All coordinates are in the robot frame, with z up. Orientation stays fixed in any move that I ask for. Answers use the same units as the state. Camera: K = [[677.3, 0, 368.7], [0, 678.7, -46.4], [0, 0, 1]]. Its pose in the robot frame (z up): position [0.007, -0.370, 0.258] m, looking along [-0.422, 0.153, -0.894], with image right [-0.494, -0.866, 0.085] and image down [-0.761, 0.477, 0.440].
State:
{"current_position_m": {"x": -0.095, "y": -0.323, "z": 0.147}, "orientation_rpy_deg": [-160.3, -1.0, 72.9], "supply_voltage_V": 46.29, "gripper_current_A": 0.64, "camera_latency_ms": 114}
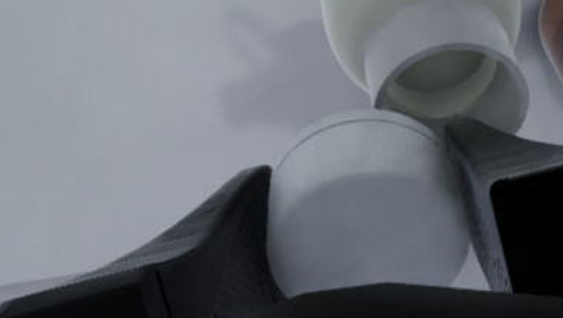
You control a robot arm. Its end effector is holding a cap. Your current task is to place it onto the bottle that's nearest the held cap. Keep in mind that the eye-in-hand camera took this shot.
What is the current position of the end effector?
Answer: {"x": -0.095, "y": -0.323, "z": 0.147}

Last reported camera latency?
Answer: 114 ms

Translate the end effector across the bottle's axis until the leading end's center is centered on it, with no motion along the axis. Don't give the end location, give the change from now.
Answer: {"x": 0.003, "y": -0.024, "z": 0.000}
